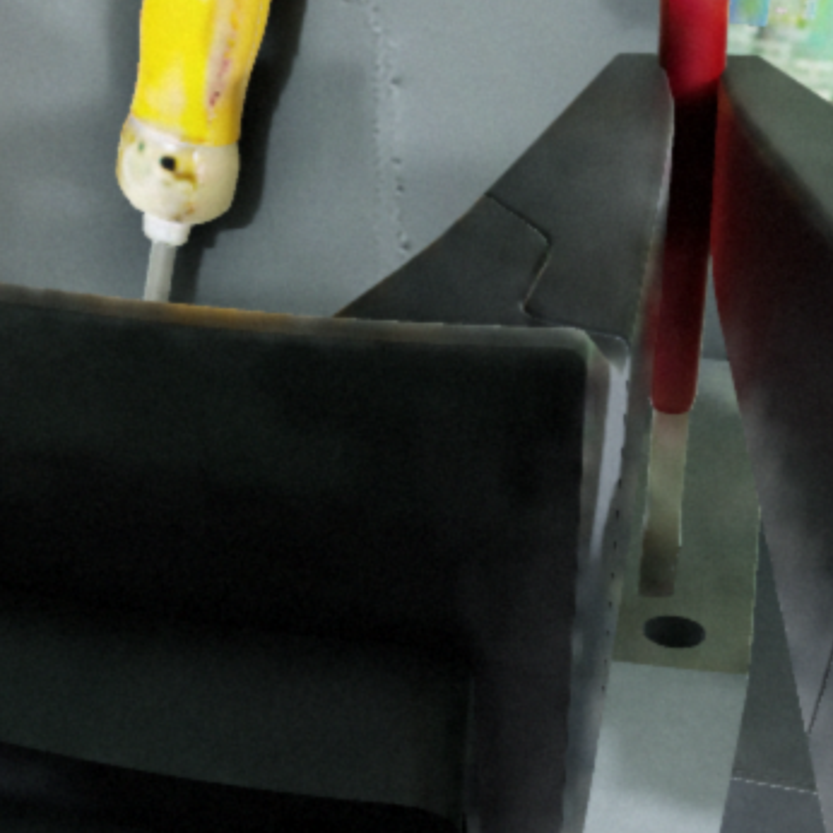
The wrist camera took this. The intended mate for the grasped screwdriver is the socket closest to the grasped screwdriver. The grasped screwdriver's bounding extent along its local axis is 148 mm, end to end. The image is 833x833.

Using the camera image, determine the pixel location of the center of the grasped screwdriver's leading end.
(655, 595)
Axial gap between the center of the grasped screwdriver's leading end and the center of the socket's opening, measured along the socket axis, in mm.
1.8 mm
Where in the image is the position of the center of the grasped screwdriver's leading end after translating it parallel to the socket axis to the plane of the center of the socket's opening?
(653, 610)
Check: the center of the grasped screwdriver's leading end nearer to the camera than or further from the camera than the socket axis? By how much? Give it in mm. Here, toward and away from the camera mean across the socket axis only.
further, 3.3 mm
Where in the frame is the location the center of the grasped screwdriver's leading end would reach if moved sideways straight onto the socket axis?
(676, 617)
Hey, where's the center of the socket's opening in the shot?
(674, 631)
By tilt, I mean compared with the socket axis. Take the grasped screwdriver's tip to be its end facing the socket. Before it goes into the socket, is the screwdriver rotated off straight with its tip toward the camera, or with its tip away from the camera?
It's rotated with its tip away from the camera.
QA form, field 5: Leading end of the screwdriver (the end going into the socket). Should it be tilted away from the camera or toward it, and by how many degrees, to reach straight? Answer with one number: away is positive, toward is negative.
-3°
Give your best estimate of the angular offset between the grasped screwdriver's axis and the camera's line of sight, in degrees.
52°
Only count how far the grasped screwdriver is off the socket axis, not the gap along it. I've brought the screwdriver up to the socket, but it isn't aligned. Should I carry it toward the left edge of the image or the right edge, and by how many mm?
The right edge, 2.2 mm
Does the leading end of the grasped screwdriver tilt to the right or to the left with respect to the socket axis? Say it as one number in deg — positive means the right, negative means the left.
+1
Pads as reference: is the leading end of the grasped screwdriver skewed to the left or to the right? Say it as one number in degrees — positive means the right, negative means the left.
-1
